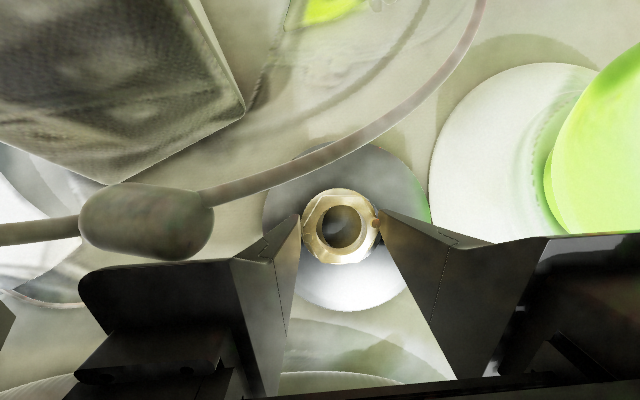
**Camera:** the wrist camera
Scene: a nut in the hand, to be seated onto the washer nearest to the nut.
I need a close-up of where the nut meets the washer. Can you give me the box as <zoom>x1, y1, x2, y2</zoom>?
<zoom>290, 140, 460, 310</zoom>
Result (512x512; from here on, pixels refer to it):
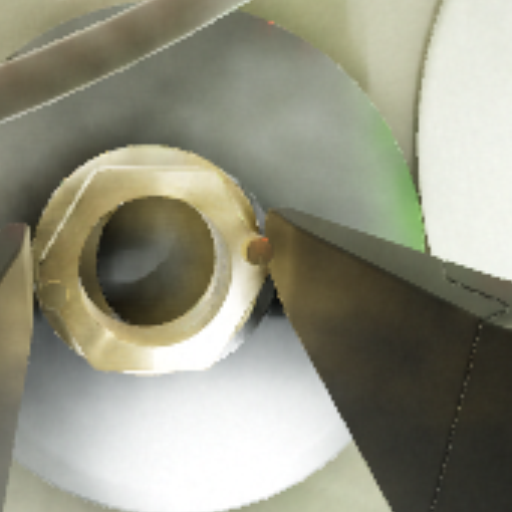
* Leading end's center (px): x=146, y=258
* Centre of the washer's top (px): x=173, y=261
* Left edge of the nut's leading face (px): x=32, y=258
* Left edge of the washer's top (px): x=66, y=262
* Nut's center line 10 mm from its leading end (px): x=154, y=270
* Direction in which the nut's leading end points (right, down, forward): [-0.05, -0.09, 0.99]

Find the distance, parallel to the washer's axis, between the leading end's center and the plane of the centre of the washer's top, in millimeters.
Hard to tell when looking along the axis: roughly 0 to 7 mm. A side view would help.
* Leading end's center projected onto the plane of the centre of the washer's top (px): x=142, y=257

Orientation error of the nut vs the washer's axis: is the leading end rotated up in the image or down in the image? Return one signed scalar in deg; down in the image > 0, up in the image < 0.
-10

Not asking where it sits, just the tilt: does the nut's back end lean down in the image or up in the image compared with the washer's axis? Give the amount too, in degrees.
10 degrees down

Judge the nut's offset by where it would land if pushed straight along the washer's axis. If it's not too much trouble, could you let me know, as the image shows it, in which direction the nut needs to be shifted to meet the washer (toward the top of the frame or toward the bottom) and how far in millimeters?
Toward the bottom of the frame, 1 mm

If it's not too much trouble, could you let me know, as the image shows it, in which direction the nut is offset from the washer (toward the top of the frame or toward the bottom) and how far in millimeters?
Toward the top of the frame, 1 mm
